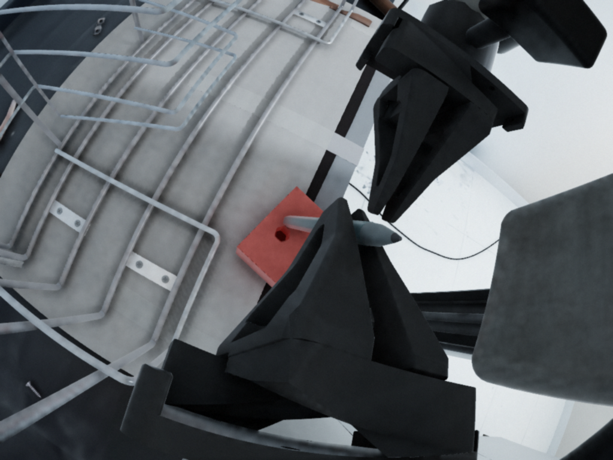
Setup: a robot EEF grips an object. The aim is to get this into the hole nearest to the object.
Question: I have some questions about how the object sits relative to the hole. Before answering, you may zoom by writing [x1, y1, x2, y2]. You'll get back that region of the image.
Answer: [230, 170, 330, 270]
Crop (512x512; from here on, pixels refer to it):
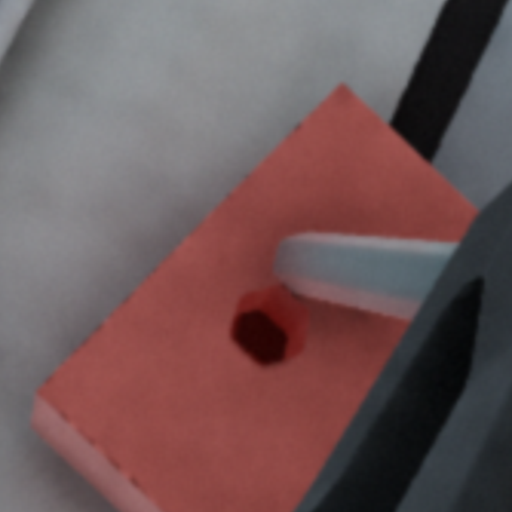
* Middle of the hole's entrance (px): (270, 325)
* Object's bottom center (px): (301, 262)
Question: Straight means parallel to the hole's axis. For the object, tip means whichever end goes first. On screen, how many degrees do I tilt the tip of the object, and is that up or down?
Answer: 15°, down
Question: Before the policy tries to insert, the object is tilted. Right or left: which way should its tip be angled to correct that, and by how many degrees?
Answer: Right, 4 degrees
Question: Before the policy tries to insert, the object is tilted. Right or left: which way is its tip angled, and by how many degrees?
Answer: Left, 4 degrees
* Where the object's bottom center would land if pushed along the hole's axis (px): (296, 268)
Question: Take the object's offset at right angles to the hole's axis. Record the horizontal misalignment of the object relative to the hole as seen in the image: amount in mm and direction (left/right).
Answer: 4 mm right
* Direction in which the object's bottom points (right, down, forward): [-0.31, -0.07, 0.95]
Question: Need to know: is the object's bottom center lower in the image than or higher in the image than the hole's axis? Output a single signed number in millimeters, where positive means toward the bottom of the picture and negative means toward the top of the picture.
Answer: -8
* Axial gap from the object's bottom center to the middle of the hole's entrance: 4 mm
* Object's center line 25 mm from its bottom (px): (351, 270)
